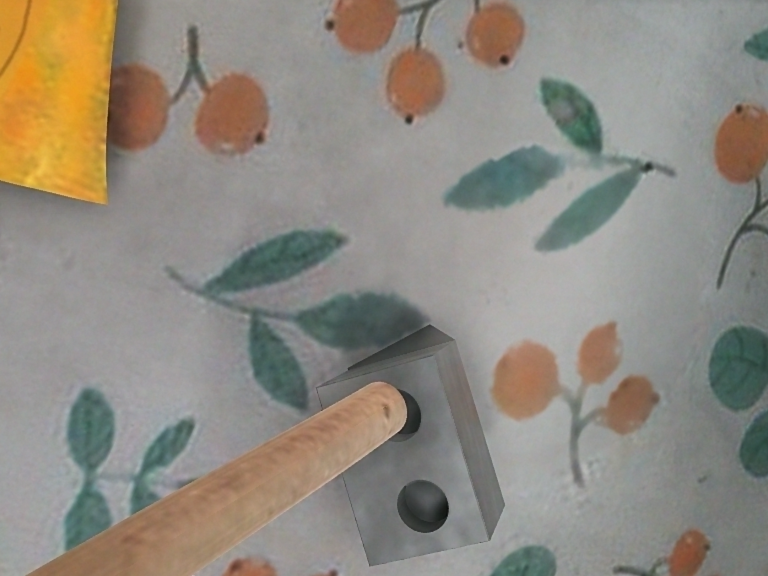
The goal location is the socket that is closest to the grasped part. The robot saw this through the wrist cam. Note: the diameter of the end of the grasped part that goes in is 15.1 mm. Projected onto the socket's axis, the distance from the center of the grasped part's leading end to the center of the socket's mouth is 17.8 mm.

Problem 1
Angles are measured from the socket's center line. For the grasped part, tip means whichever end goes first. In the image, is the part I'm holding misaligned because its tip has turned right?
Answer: Yes
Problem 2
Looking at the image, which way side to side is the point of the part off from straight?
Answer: Right
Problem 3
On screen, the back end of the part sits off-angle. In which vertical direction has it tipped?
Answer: Down
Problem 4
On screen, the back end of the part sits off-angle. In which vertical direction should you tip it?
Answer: Up
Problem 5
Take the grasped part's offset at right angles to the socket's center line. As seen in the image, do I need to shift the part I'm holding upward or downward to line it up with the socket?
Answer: downward
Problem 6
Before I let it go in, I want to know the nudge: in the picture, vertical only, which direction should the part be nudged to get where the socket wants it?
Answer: Down
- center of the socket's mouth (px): (395, 415)
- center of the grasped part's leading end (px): (383, 407)
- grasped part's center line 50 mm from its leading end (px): (283, 472)
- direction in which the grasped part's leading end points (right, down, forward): [0.44, -0.17, 0.88]
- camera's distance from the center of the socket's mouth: 26.6 cm
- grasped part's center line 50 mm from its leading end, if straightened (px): (324, 452)
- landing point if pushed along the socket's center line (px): (399, 395)
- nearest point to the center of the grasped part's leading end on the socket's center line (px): (379, 428)
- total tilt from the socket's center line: 13°
